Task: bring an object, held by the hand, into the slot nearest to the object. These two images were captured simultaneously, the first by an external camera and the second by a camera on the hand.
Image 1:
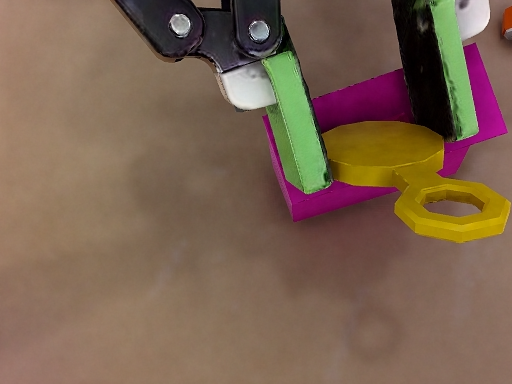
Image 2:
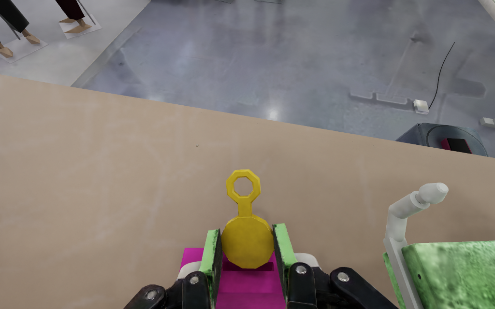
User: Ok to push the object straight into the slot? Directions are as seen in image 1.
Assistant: Not yet. Tilt the object's tail end 16.4° left and 25.8° up in the image, pivoting on its leading end. Turn it 10.7° counterclockwise, as seen from its tail end. Move the object 1.4 mm right and 1.9 mm down in the image. Then guide it straight in.

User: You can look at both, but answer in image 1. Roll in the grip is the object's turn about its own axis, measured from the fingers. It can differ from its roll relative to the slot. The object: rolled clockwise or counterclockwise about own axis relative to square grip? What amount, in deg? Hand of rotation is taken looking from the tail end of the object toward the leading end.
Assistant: clockwise, 10.3°
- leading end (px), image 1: (353, 131)
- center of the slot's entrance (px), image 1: (356, 139)
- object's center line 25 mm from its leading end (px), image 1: (388, 159)
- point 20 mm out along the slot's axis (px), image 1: (365, 130)
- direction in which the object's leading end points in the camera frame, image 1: [-0.23, -0.41, 0.88]
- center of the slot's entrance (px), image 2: (248, 266)
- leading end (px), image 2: (249, 266)
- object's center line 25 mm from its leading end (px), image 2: (246, 231)
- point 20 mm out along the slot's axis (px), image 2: (250, 249)
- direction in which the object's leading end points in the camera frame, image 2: [0.08, 0.99, 0.06]
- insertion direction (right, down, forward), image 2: [-0.07, 0.83, 0.55]
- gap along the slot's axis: 4.1 mm
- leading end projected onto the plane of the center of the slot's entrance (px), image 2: (249, 269)
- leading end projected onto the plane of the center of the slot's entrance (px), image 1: (351, 133)

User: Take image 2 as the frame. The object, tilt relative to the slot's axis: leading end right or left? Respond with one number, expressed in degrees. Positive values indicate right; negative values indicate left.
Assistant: +12.2

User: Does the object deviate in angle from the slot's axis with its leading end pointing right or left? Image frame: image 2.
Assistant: right
